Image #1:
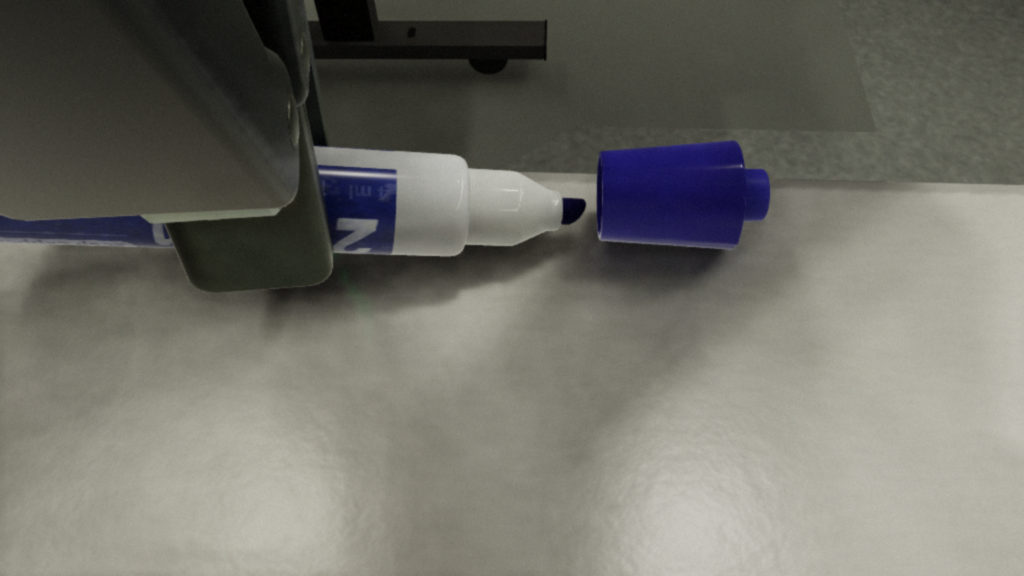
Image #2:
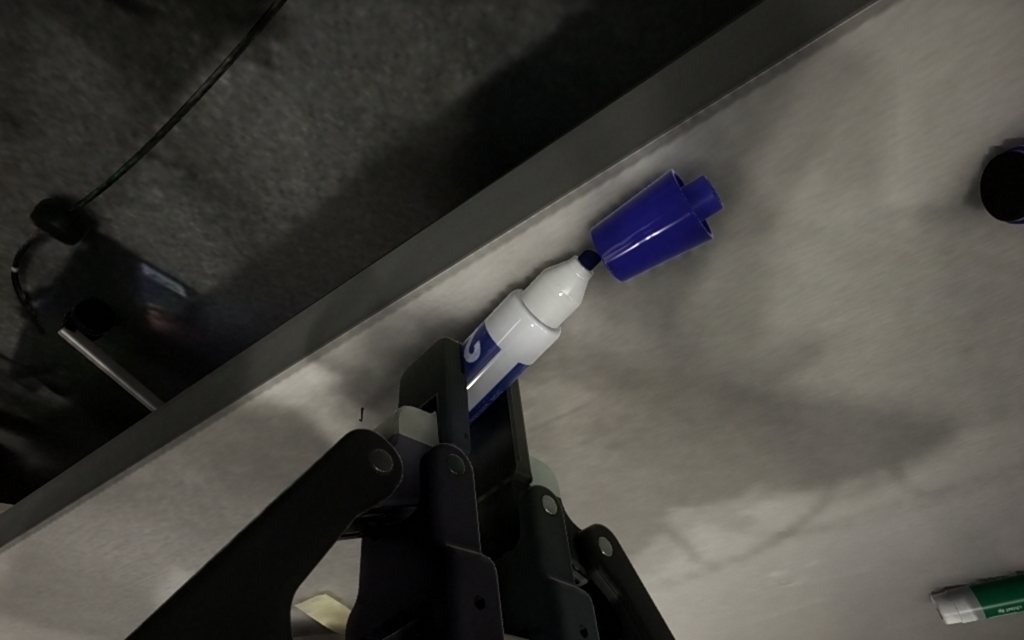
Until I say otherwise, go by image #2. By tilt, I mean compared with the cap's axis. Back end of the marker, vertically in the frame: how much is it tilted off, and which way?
14.0°, down

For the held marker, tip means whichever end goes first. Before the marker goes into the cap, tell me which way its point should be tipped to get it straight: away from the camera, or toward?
Toward

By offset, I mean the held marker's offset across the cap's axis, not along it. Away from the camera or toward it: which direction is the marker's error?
Away from the camera.

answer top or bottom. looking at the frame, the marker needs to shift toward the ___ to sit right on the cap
bottom

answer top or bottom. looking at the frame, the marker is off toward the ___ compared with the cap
top

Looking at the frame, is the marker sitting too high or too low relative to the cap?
Too high
